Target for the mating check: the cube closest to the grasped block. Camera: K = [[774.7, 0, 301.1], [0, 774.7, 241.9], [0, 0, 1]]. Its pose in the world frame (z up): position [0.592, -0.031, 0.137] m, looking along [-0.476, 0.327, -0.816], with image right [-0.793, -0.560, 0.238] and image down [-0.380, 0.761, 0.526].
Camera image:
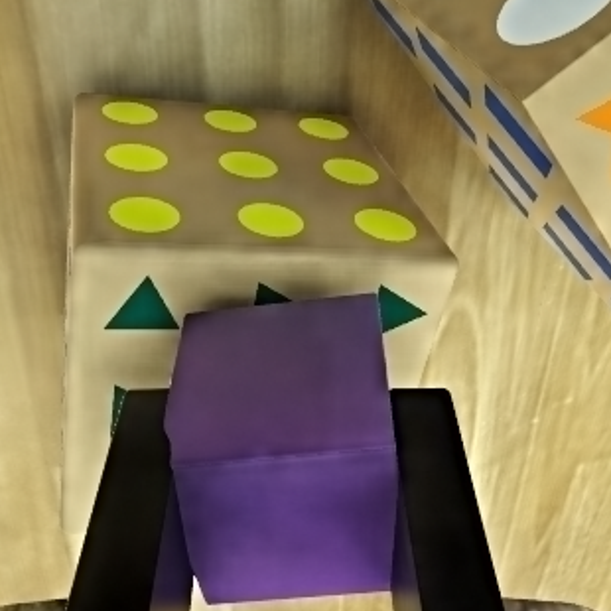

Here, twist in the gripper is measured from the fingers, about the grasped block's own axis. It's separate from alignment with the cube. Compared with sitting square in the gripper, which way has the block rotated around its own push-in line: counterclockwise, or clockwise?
It has rotated counterclockwise, by 8 degrees.
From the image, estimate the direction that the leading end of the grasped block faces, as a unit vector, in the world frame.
[-0.18, -0.17, -0.97]
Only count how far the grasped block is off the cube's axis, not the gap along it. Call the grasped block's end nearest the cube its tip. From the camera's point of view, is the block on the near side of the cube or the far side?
The near side.
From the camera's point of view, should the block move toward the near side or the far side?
Toward the far side.
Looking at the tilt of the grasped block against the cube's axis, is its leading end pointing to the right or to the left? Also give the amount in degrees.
14 degrees right
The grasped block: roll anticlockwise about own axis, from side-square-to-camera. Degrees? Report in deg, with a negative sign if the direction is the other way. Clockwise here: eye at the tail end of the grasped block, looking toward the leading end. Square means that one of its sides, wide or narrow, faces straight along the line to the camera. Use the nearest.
10
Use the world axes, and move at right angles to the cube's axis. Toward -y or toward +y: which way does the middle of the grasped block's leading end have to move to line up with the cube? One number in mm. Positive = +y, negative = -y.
11.5
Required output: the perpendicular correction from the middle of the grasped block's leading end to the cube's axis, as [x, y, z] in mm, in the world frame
[-1.9, 11.5, 0.0]
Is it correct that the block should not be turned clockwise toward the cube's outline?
No
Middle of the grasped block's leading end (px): (294, 373)
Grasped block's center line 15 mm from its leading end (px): (292, 460)
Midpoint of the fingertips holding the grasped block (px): (290, 446)
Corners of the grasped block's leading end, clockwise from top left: (183, 311), (377, 290), (393, 428), (224, 444)
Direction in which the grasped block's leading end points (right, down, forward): [0.01, -0.57, 0.82]
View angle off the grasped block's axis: 44 degrees
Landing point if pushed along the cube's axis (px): (286, 348)
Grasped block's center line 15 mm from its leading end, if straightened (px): (323, 455)
